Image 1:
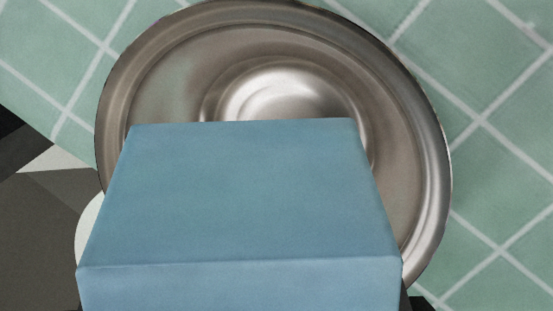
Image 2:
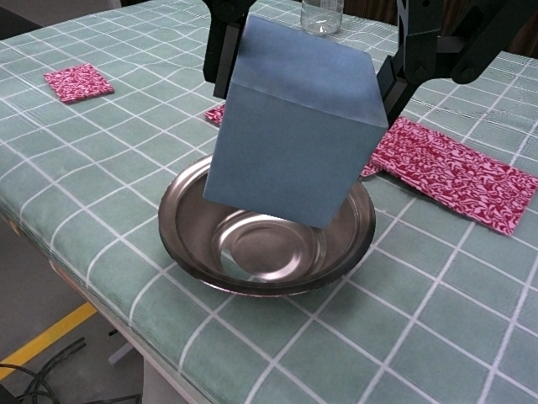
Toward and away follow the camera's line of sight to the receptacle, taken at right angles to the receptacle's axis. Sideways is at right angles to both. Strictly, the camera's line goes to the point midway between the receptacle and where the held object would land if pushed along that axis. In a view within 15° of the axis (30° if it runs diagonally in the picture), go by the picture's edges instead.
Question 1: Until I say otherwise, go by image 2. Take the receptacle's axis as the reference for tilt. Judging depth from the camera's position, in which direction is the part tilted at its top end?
Toward the camera's position

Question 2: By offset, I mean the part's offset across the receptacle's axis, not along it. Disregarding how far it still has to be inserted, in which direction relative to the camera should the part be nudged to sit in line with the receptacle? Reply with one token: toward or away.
toward

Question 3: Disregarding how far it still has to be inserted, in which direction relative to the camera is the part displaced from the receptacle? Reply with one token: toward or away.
away

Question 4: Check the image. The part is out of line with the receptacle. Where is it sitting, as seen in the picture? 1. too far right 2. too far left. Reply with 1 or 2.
1

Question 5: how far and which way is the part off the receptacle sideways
1.8 mm right

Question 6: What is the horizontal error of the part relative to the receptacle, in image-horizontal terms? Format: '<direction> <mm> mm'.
right 1.8 mm

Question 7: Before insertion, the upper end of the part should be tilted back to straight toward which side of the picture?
Left

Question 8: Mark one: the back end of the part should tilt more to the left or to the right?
left

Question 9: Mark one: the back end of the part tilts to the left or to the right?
right
